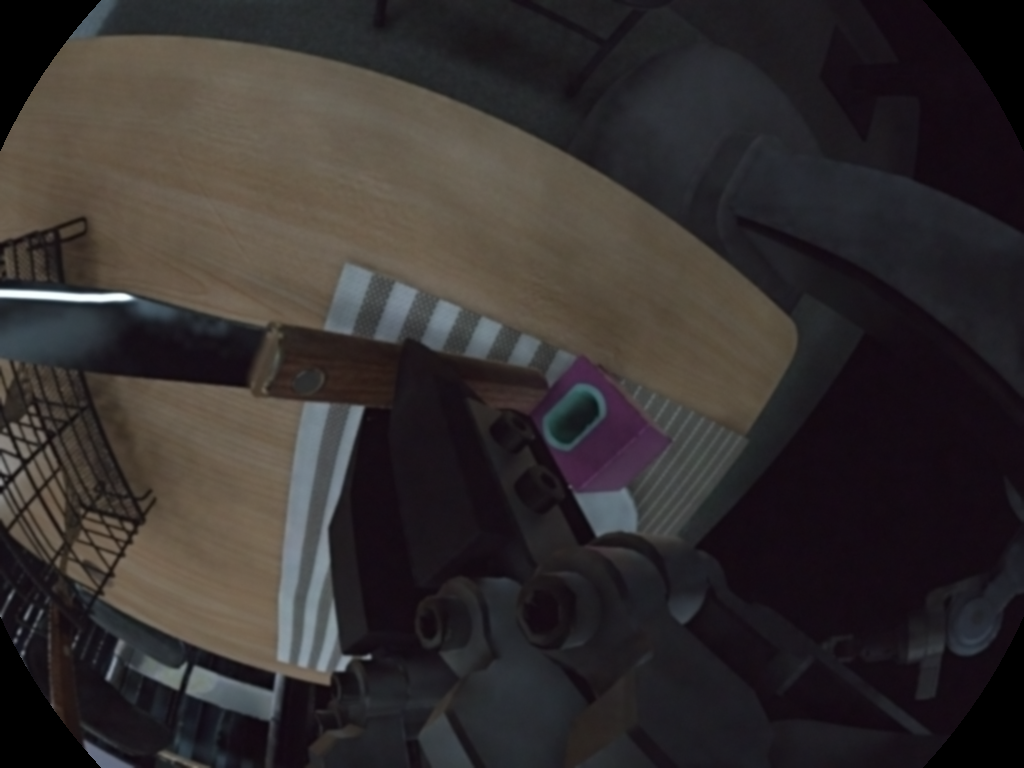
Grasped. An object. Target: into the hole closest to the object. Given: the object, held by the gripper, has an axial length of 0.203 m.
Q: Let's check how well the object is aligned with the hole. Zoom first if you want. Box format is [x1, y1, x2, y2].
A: [440, 300, 630, 490]
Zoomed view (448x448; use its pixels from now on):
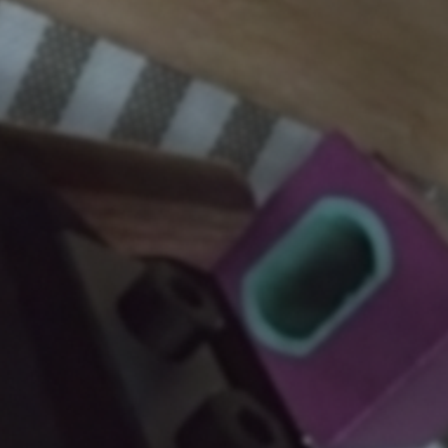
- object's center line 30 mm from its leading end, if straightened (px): (98, 168)
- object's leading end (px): (210, 219)
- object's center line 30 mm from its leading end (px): (98, 204)
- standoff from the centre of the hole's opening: 2.8 mm
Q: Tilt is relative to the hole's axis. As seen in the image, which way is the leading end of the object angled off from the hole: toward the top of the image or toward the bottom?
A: top
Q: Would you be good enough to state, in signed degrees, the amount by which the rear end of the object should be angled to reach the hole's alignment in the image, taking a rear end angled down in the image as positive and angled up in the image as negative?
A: -8°
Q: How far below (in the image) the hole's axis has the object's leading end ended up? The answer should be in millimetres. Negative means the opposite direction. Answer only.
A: -1.5
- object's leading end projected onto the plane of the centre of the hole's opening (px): (219, 223)
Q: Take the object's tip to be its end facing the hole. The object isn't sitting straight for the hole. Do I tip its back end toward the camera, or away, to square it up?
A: Away
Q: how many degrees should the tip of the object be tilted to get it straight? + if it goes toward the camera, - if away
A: +4°
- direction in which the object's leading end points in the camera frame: [0.52, 0.08, 0.85]
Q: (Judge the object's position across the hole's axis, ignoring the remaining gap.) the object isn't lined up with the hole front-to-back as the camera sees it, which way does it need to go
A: forward, toward the camera
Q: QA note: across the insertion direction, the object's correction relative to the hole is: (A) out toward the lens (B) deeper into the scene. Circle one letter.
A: A
